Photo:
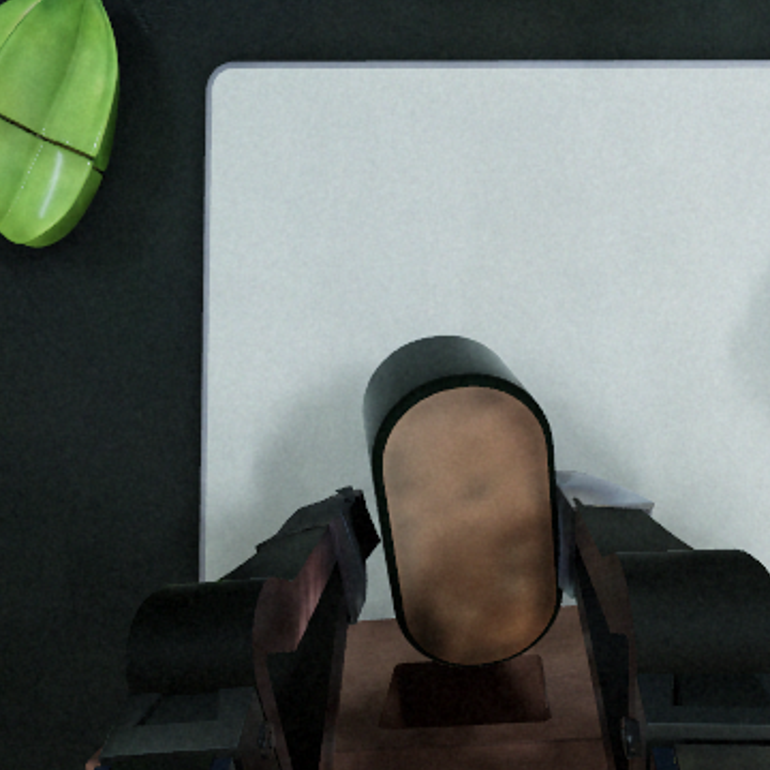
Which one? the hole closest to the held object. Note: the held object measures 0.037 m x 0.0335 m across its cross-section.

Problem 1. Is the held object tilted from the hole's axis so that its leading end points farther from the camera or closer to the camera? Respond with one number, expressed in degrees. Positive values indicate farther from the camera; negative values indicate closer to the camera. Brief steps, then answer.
If it were straight, the held object would be seen about 69° from end-on
It's seen about 53° from end-on
Its tail end leans 69 - 53 = 16° closer to the camera, so its leading end points farther from the camera
Answer: 16
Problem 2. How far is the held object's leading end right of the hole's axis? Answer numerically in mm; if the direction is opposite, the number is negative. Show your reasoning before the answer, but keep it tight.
Leading end at (473, 624), hole at (465, 689)
Gap along the axis ≈ 16.0 mm
Pushed straight in, it lands at (480, 688)
Its miss has a component of 15.4 px right
Scale that way ≈ 4.12 px/mm
Offset = 15.4 / 4.12 = 3.7 mm
Answer: 3.7
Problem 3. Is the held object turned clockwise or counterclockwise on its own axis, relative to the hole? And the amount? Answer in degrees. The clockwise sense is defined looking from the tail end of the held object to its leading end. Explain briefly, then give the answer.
Across its leading end, its midline runs from (441, 630) to (504, 619)
Matched to the hole, that would run from (441, 626) to (505, 622)
So it's rolled about 11° counterclockwise
Answer: 11° counterclockwise
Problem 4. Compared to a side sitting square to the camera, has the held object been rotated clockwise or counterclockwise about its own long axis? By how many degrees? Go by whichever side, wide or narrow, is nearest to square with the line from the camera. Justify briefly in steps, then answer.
Across its leading end, its midline runs from (441, 630) to (504, 619)
Square to the camera, that would run from (441, 627) to (505, 621)
So it's rolled about 7° counterclockwise
Answer: 7° counterclockwise
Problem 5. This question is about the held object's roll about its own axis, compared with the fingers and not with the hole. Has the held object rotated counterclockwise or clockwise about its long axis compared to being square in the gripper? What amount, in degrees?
11° counterclockwise
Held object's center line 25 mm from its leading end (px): (462, 534)
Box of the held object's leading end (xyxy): [431, 581, 522, 675]
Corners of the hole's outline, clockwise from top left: (395, 663), (540, 654), (552, 721), (377, 730)
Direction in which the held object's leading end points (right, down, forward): [0.14, 0.93, 0.35]
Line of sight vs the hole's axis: 65°
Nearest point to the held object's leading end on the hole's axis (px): (457, 626)
